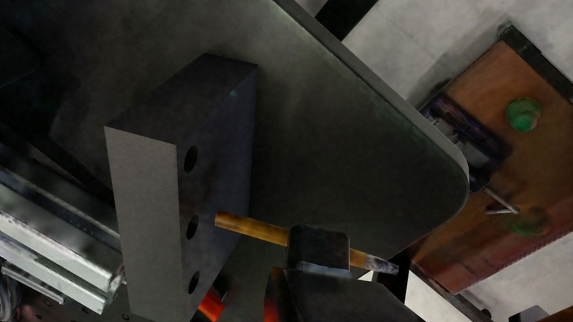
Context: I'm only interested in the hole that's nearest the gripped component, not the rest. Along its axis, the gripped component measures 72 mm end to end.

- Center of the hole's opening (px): (192, 227)
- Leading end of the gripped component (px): (215, 216)
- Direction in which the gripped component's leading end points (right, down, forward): [-0.96, -0.27, 0.08]
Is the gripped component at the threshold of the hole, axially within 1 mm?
No
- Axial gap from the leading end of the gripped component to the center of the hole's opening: 0.006 m
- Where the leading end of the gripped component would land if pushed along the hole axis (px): (200, 212)
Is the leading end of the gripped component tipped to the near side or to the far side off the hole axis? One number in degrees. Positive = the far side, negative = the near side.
-7
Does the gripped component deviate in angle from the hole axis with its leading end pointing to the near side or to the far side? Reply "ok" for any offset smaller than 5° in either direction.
Near side
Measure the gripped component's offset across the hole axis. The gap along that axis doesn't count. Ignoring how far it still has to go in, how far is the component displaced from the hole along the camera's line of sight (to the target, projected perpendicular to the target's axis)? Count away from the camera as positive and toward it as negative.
+3 mm
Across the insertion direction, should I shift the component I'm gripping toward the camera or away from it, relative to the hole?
I should shift it toward the camera.
